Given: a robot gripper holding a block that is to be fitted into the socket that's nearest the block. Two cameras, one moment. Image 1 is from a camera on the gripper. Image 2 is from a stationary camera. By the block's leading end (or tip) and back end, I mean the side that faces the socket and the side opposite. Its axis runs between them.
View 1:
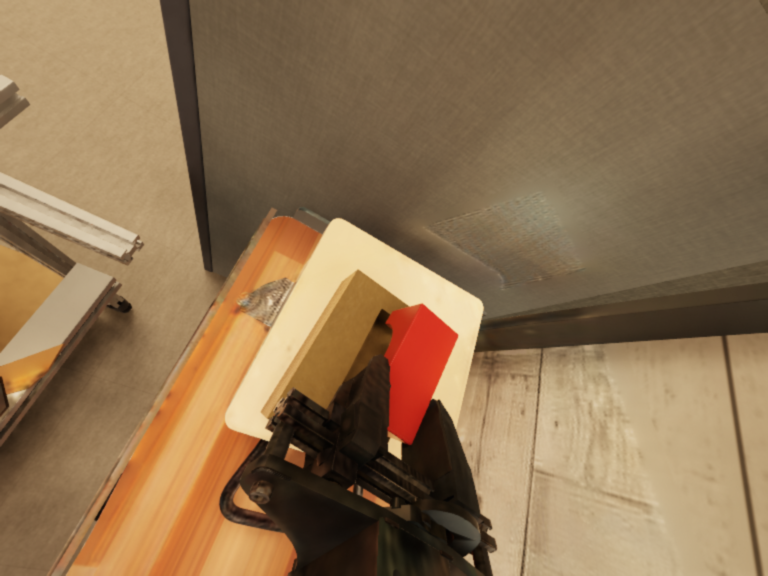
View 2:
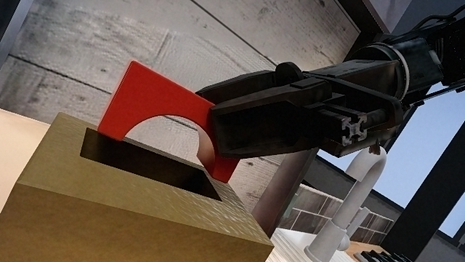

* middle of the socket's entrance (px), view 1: (379, 368)
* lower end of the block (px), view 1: (385, 368)
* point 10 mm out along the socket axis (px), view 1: (387, 368)
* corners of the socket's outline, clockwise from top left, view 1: (381, 308), (421, 336), (377, 436), (328, 409)
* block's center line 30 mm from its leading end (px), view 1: (417, 370)
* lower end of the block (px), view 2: (164, 150)
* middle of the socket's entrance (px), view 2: (155, 165)
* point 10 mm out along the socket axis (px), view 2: (165, 146)
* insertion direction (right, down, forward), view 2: [-0.50, 0.86, 0.11]
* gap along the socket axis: 8.1 mm
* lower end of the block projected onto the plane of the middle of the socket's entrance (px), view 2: (156, 165)
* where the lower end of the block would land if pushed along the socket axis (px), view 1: (379, 368)

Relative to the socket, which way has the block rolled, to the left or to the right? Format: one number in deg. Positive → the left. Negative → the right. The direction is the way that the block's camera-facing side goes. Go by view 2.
+3

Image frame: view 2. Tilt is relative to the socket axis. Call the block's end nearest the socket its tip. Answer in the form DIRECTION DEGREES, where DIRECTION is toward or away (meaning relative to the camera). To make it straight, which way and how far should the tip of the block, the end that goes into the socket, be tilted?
away 4
